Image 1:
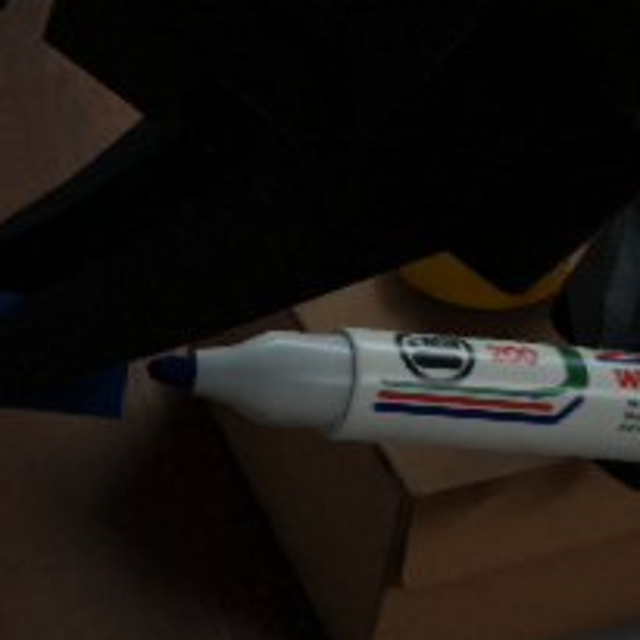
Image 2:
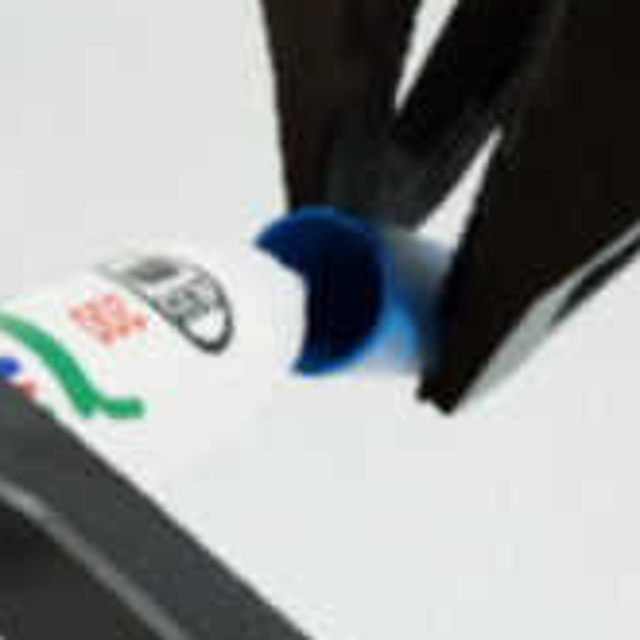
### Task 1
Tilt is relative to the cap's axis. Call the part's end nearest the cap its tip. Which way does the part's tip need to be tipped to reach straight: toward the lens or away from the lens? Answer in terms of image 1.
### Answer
Away from the lens, by 12.6°.
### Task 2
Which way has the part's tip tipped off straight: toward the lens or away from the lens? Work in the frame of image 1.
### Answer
Toward the lens, by 12.6°.
